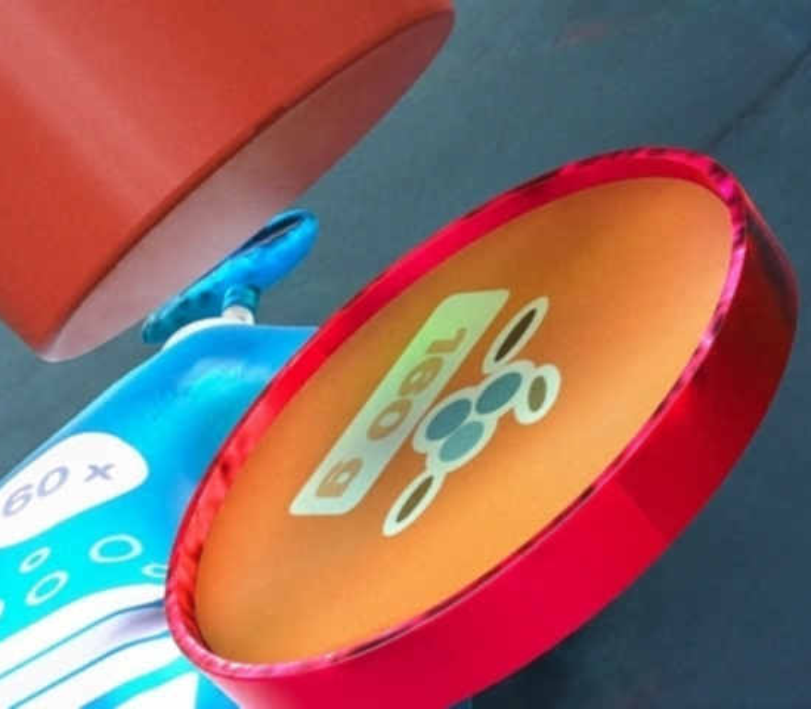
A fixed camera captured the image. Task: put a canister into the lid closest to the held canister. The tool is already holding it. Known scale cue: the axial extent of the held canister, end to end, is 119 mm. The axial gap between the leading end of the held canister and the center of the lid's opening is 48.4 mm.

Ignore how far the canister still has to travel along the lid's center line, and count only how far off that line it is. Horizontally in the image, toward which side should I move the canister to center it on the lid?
The right.
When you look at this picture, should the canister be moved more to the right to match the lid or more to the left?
right
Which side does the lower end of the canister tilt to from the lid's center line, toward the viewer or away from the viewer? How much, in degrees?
29° toward
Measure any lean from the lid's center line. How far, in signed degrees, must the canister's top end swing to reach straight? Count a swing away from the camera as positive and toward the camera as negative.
-29°
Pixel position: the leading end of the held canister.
(254, 190)
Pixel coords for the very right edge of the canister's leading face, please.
(460, 14)
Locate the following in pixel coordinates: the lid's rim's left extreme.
(185, 629)
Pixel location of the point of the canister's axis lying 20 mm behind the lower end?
(171, 92)
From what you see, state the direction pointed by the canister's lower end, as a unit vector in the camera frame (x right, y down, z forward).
[0.65, 0.76, -0.08]
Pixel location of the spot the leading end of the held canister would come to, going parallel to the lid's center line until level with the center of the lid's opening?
(442, 405)
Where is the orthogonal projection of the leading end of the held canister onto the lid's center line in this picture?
(257, 186)
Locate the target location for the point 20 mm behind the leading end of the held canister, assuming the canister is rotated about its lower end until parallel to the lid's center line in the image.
(172, 97)
